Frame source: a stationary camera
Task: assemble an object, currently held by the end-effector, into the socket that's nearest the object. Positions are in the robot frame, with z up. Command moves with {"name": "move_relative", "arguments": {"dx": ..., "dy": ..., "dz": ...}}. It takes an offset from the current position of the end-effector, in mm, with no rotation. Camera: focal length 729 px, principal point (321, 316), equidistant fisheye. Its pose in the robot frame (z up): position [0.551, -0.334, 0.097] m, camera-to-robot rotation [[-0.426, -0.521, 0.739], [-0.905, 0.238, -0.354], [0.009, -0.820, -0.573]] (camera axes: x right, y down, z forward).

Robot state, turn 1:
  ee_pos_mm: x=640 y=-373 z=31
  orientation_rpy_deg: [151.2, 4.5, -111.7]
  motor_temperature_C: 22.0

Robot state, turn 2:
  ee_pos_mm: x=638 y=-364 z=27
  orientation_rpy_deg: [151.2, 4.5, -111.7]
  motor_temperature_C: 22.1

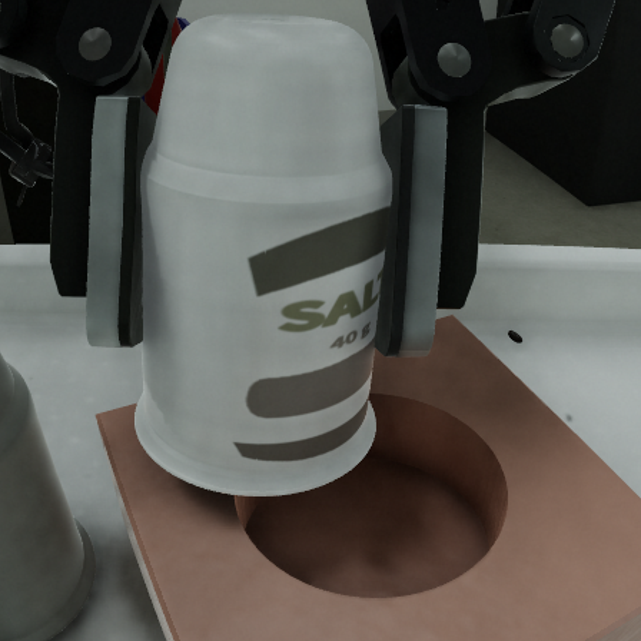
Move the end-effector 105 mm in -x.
{"name": "move_relative", "arguments": {"dx": -105, "dy": 0, "dz": 0}}

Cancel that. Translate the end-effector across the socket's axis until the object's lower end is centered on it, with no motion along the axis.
{"name": "move_relative", "arguments": {"dx": -19, "dy": -15, "dz": 0}}
